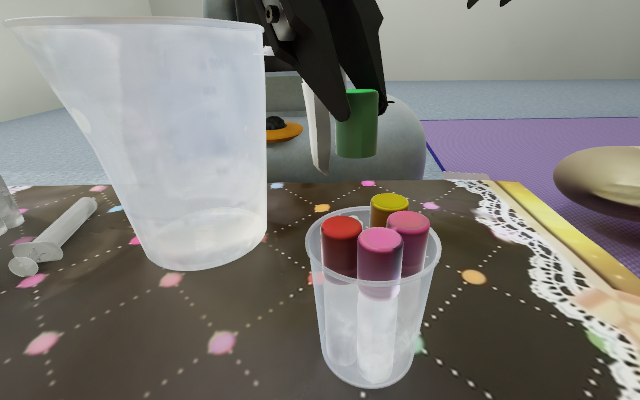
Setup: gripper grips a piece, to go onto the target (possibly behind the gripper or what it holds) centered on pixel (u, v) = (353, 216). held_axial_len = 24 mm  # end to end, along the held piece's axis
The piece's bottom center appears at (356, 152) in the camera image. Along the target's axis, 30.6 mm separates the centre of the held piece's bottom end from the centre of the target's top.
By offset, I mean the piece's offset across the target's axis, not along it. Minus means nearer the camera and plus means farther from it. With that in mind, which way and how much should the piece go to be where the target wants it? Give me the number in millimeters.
+1.5 mm

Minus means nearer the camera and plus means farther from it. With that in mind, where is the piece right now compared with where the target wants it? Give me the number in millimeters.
-1.5 mm

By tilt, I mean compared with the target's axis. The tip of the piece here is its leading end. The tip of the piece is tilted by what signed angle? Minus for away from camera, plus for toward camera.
+4°

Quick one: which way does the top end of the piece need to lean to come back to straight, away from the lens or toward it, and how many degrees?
Toward the lens, 4°

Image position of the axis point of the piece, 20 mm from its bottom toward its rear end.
(356, 100)

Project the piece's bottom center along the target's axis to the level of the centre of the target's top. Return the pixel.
(355, 218)
